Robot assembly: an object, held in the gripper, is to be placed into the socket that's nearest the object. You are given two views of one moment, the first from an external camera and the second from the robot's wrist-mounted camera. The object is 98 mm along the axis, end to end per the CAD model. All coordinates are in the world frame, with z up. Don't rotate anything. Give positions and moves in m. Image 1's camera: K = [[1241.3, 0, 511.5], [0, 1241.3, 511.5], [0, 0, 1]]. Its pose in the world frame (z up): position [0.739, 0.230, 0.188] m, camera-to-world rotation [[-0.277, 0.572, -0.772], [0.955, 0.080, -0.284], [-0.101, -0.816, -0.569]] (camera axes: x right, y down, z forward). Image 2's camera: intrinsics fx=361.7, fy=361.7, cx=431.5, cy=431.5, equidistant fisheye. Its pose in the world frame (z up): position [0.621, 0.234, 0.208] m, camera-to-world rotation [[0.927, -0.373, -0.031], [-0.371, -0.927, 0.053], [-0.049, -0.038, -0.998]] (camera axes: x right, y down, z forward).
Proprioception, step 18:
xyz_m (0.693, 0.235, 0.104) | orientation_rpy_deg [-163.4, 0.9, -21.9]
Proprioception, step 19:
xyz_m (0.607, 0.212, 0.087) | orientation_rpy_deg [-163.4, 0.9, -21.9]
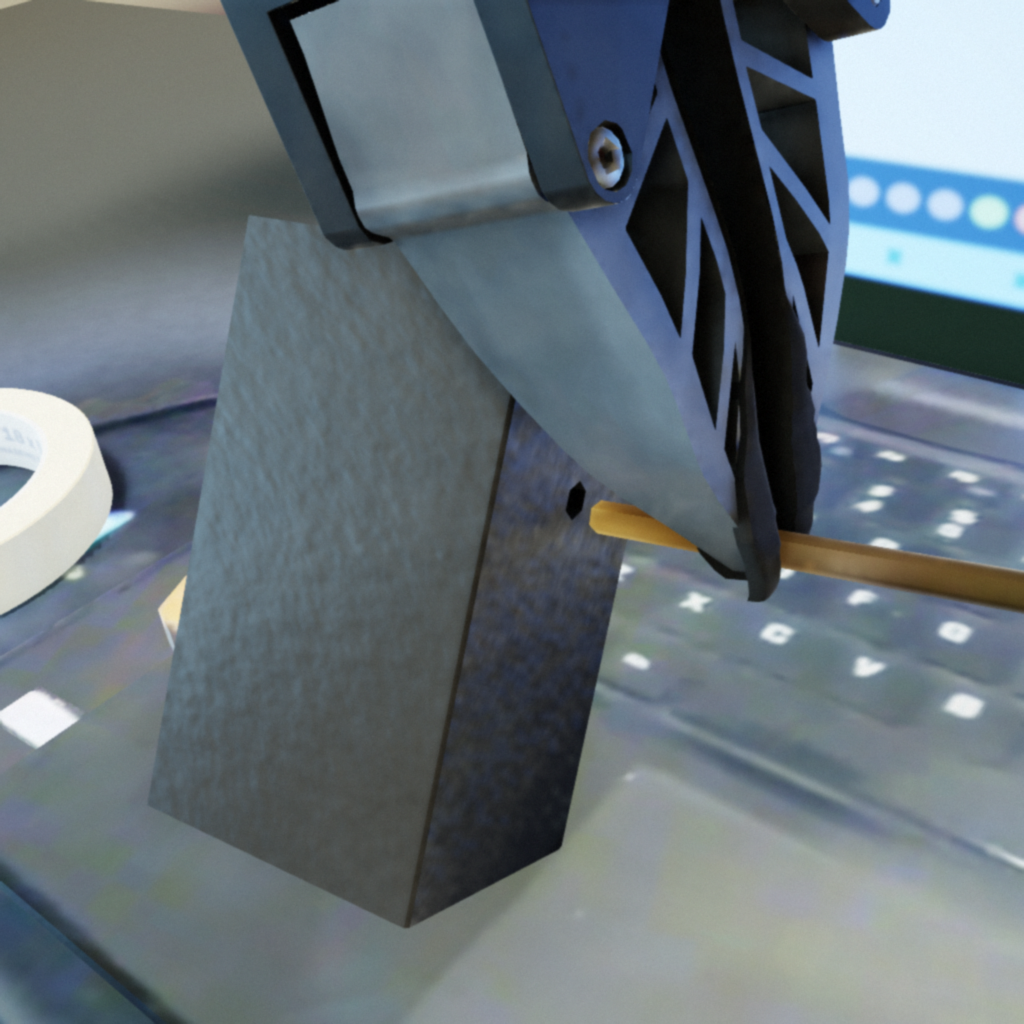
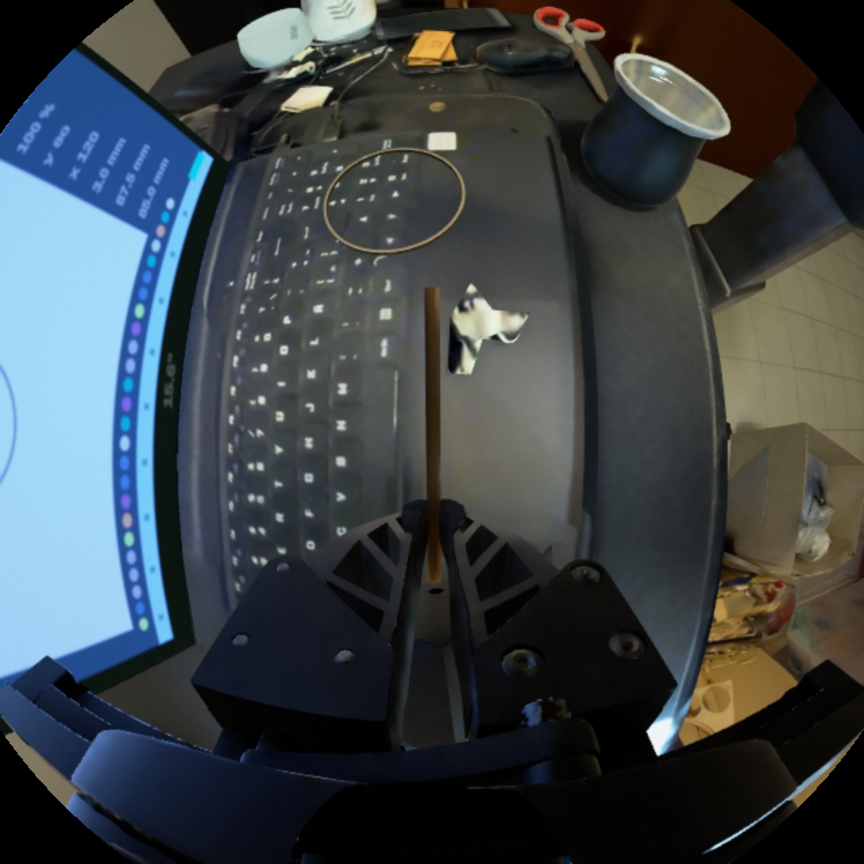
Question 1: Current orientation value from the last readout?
[-163.4, 0.9, -21.9]
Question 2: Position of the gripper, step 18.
(0.693, 0.235, 0.104)
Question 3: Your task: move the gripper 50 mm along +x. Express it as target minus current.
(0.050, 0.000, 0.000)
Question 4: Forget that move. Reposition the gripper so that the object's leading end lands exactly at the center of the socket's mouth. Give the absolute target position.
(0.606, 0.209, 0.089)
